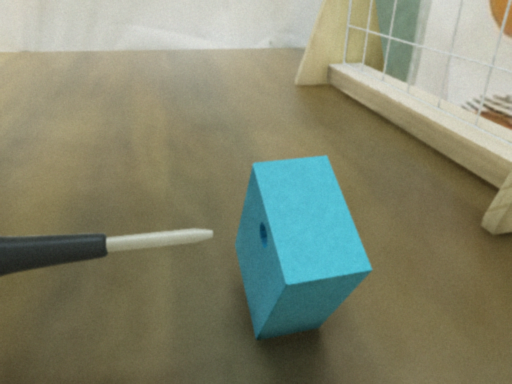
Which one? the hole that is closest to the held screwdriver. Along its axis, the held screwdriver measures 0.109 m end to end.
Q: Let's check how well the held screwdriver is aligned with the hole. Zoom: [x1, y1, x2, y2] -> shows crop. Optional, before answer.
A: [120, 110, 290, 280]
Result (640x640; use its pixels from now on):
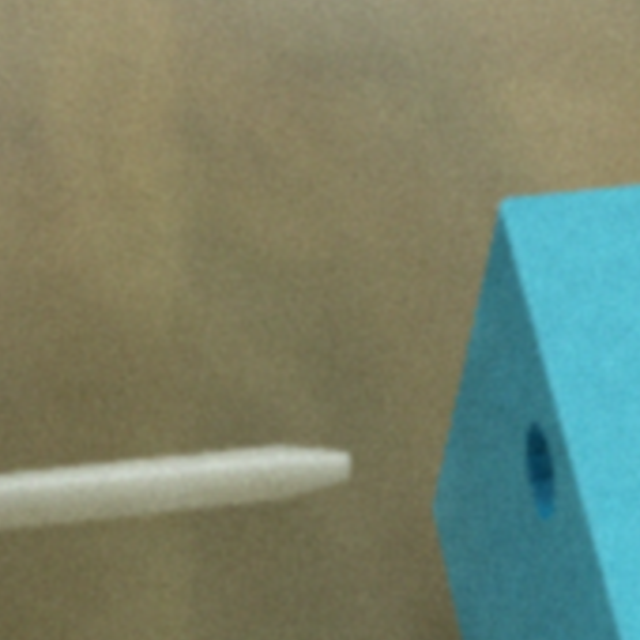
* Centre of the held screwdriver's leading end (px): [349, 465]
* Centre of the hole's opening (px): [540, 471]
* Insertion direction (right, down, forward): [0.96, -0.11, 0.24]
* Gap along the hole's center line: 17 mm
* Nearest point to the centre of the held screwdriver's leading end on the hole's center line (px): [356, 497]

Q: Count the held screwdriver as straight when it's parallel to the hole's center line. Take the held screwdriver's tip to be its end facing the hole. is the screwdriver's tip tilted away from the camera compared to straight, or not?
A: no

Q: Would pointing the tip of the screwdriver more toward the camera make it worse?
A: Yes

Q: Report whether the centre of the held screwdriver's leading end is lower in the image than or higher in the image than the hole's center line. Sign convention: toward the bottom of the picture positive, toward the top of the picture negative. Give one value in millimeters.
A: -3

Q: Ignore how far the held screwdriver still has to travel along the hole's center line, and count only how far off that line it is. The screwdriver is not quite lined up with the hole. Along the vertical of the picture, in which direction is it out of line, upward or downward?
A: Upward

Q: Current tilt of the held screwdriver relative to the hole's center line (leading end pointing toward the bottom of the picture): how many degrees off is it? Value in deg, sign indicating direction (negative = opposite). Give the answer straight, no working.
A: 2

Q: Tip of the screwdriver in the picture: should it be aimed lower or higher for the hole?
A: higher
